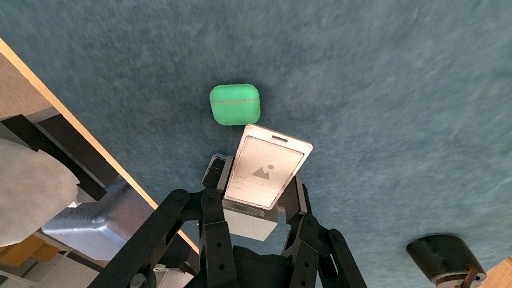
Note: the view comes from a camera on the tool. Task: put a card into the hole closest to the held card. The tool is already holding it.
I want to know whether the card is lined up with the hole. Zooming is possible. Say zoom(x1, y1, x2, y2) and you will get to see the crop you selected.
zoom(170, 110, 320, 260)
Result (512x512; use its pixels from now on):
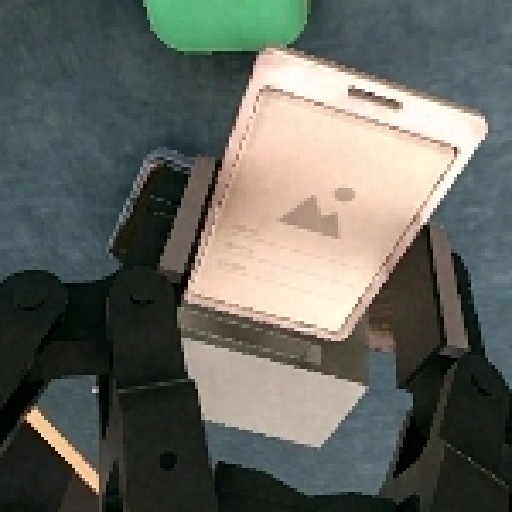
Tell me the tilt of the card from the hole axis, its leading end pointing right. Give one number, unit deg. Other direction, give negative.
0
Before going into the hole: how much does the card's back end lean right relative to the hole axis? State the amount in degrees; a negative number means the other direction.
0
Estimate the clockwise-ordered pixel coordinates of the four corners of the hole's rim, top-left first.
(150, 301), (309, 343), (308, 360), (145, 317)
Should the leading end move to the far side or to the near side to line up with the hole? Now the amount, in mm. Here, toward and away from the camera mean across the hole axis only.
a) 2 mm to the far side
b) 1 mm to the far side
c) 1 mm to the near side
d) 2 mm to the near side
a
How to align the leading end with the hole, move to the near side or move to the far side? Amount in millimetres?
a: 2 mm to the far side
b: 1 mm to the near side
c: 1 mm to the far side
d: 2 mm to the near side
a
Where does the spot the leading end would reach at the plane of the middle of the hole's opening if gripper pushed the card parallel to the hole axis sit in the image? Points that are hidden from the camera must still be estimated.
(247, 346)
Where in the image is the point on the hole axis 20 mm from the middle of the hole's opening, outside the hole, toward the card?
(244, 297)
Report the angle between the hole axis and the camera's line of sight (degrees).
33°
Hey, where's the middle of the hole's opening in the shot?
(229, 330)
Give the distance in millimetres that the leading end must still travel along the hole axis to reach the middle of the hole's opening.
18 mm
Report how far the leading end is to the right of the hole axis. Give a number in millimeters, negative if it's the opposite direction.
8
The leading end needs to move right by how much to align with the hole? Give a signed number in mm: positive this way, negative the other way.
-8
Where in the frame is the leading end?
(261, 316)
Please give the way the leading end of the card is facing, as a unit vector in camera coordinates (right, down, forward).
[-0.31, 0.77, 0.56]
